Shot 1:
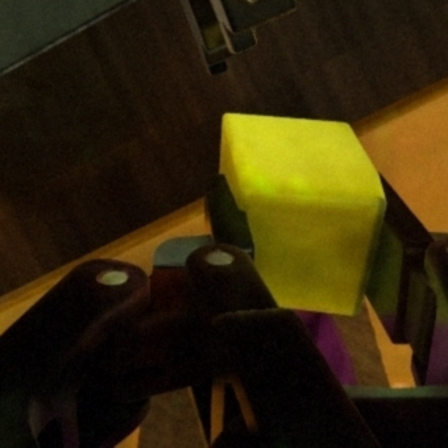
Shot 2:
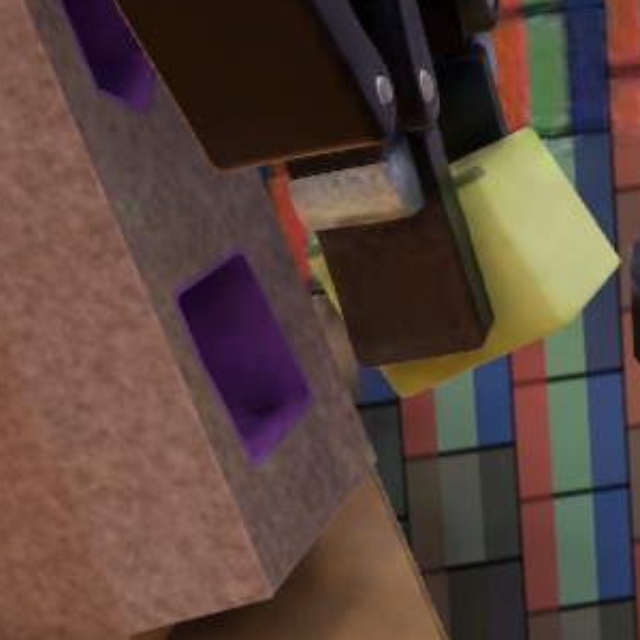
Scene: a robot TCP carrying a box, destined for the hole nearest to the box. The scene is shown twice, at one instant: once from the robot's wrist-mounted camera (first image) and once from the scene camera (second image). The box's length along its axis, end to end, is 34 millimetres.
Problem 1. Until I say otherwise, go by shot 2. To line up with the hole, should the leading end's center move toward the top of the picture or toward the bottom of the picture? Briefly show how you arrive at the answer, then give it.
Leading end at x=376, y=298, hole at x=245, y=348
Gap along the axis ≈ 25.3 mm
Pushed straight in, it lands at x=242, y=338
Its miss has a component of 10.9 px toward the top of the picture
Scale that way ≈ 6.0 px/mm
Offset = 10.9 / 6.0 = 1.8 mm
=> Down
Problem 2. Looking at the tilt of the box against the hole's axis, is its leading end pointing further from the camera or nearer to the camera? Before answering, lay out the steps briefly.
Leading end at x=376, y=298
30 mm back along its center line: x=530, y=225
If it were straight, that would be at x=543, y=247
The difference has a component of 3.7 px nearer to the camera
At about 2.11 px/mm, that's 3.7 / 2.11 = 1.8 mm
Its tail end leans asin(1.8 / 30) = 3° that way, so its leading end points further from the camera
=> Further
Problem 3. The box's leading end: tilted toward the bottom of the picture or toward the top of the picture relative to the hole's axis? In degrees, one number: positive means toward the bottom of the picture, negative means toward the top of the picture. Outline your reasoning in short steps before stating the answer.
Leading end at x=376, y=298
30 mm back along its center line: x=530, y=225
If it were straight, that would be at x=543, y=247
The difference has a component of 24.2 px toward the top of the picture
At about 6.29 px/mm, that's 24.2 / 6.29 = 3.8 mm
Its tail end leans asin(3.8 / 30) = 7° that way, so its leading end points toward the bottom of the picture
=> 7
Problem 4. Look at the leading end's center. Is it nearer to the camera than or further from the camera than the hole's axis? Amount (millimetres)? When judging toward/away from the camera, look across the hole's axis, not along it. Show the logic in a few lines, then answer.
Shot 2: leading end at x=376, y=298, hole at x=245, y=348
Shot 1: leading end at x=282, y=266, hole at x=276, y=339
Let g be the gap along the axis, d the offset away from shot 2's camera, and s the offset downward in shot 2
s ≈ -1.8 mm
In shot 2 it looks 22.8 mm out along the axis: 0.91 g + 0.42 d = 22.8
In shot 1 it looks 0.0 mm across the axis (right is positive): -0.99 d + 0.1 s = 0.0
Solving: g = 25.1 mm, d = -0.2 mm
=> 0.2 mm nearer
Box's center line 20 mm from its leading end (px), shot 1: x=291, y=203
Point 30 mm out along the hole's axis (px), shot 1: x=283, y=245
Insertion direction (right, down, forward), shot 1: [0.03, 0.89, 0.46]
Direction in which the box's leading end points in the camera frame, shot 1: [0.01, 0.82, 0.58]
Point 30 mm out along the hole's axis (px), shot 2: x=405, y=300
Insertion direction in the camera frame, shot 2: [-0.86, 0.28, 0.44]
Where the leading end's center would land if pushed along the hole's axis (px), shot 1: x=276, y=344
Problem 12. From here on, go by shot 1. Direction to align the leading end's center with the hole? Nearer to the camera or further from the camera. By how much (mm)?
1.8 mm further
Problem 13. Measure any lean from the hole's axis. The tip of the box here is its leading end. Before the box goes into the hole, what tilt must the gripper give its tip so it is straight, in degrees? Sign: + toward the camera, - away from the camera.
+8°
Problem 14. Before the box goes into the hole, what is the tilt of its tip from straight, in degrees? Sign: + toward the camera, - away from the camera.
-8°
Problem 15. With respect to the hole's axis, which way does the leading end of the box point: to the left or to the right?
Left
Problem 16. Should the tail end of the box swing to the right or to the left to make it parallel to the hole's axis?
Left
